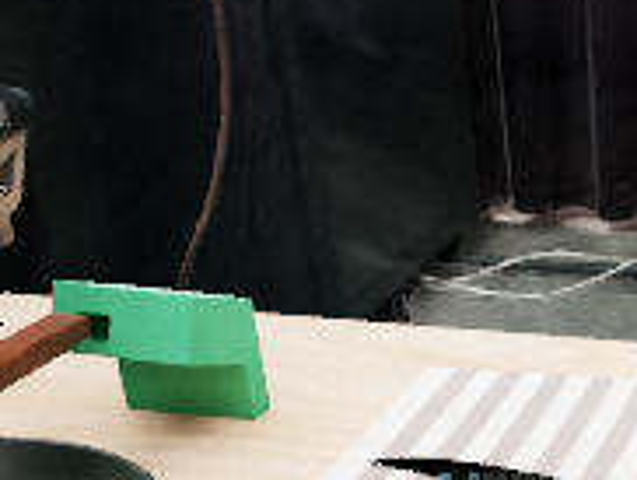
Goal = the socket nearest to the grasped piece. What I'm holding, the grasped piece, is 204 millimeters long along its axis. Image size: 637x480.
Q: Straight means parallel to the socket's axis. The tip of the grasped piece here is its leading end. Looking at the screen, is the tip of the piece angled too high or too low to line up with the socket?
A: Too high

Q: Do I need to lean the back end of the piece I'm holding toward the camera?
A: No.

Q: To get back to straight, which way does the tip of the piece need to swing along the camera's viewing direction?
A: Toward the camera
